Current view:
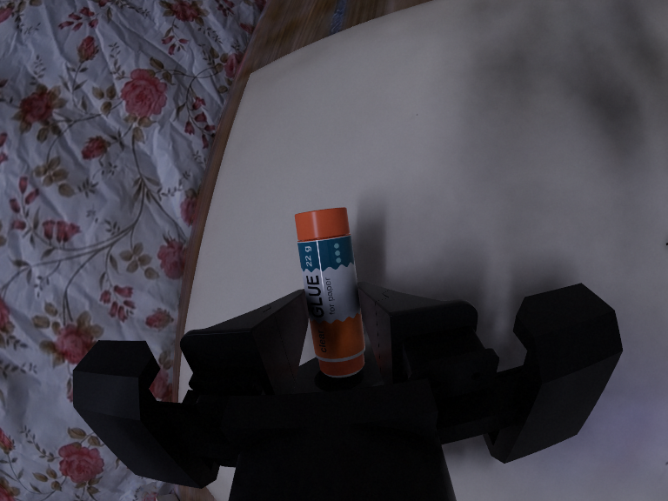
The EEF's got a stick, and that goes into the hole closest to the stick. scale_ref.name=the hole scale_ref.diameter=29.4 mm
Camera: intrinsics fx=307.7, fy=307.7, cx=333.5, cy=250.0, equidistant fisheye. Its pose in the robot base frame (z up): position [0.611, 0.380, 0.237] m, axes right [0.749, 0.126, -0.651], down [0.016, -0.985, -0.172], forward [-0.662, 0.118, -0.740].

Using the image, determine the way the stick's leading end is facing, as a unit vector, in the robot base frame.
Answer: [0.06, -0.94, -0.32]
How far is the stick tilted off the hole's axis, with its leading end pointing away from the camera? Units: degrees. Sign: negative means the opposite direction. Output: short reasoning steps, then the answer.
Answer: If it were straight, the stick would be seen about 57° from end-on
It's seen about 63° from end-on
Its rear end leans 63 - 57 = 6° away from the camera, so its leading end points toward the camera
Final answer: -6
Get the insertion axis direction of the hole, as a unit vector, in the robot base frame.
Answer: [0.00, -0.92, -0.40]
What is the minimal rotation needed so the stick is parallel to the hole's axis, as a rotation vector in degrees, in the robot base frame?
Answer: [5, 1, -3]
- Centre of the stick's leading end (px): [342, 368]
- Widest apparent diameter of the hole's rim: 50 px
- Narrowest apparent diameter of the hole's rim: 28 px
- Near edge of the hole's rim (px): [341, 391]
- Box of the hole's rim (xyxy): [314, 363, 364, 392]
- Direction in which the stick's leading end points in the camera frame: [0.14, 0.99, 0.09]
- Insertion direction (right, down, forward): [0.15, 0.97, 0.19]
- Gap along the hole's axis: 6.0 mm
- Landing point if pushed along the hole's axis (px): [344, 376]
